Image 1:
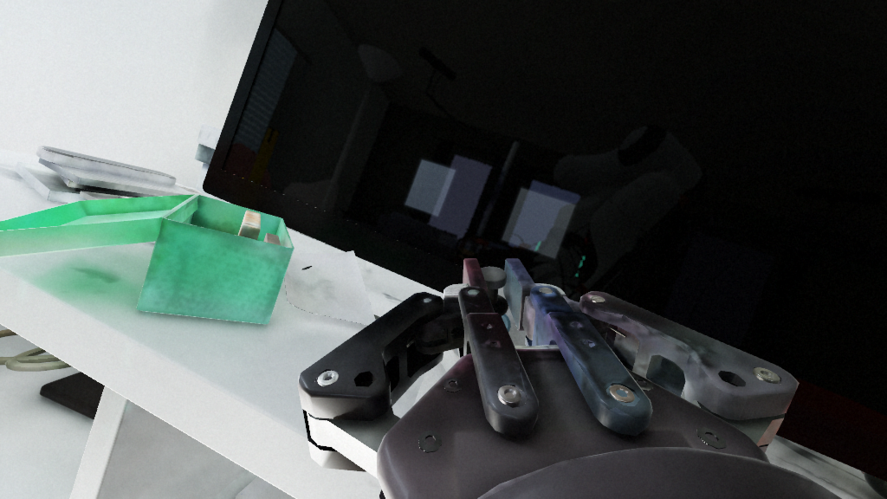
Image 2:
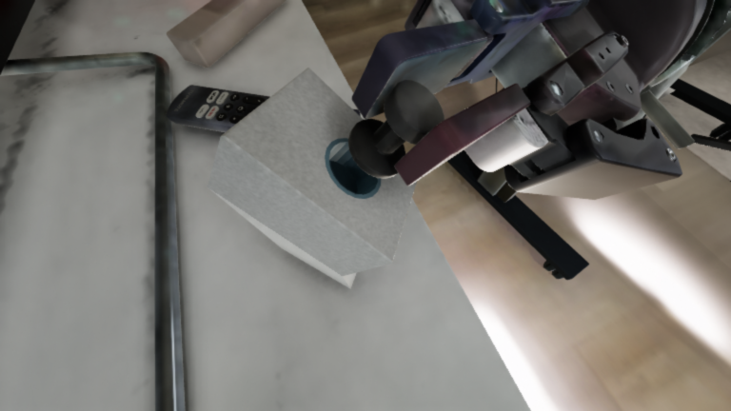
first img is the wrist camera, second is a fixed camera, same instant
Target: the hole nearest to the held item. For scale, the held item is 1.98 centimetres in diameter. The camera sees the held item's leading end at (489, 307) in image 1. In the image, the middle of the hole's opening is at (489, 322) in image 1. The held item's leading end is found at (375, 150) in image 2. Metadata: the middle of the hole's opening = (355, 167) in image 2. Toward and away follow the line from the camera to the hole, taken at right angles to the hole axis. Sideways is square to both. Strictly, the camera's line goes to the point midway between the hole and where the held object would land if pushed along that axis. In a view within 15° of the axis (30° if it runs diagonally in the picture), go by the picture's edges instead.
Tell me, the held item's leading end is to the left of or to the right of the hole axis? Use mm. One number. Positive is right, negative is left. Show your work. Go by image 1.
Leading end at (489, 307), hole at (489, 322)
Gap along the axis ≈ 12.1 mm
Pushed straight in, it lands at (489, 322)
Its miss has a component of 0.4 px left
Scale that way ≈ 1.75 px/mm
Offset = 0.4 / 1.75 = 0.2 mm
Final answer: -0.2
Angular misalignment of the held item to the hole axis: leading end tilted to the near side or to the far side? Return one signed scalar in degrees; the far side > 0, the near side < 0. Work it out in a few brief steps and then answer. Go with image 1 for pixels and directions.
If it were straight, the held item would be seen about 45° from end-on
It's seen about 53° from end-on
Its back end leans 53 - 45 = 8° to the far side, so its leading end points to the near side
Final answer: -8
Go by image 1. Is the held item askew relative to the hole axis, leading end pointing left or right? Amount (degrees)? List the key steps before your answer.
Leading end at (489, 307)
20 mm back along its center line: (491, 276)
If it were straight, that would be at (491, 280)
The difference has a component of 0.0 px left
At about 1.93 px/mm, that's 0.0 / 1.93 = 0.0 mm
Its back end leans asin(0.0 / 20) = 0° that way
Final answer: 0°
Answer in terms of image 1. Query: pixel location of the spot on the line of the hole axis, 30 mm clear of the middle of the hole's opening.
(491, 283)
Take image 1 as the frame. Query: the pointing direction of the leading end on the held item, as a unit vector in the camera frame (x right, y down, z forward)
[0.03, 0.90, 0.44]
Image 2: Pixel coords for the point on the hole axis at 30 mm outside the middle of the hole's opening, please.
(417, 115)
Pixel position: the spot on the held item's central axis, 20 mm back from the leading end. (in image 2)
(416, 111)
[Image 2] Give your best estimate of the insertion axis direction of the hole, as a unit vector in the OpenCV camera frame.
[-0.59, 0.35, 0.73]
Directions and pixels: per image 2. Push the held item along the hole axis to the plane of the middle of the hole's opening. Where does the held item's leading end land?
(354, 168)
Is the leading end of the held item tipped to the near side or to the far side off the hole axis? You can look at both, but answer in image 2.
far side
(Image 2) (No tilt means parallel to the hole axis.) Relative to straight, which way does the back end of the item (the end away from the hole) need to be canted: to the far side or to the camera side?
Far side
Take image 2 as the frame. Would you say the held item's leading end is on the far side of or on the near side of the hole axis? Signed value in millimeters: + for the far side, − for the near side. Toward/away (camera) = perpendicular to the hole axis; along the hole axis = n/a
-0.5
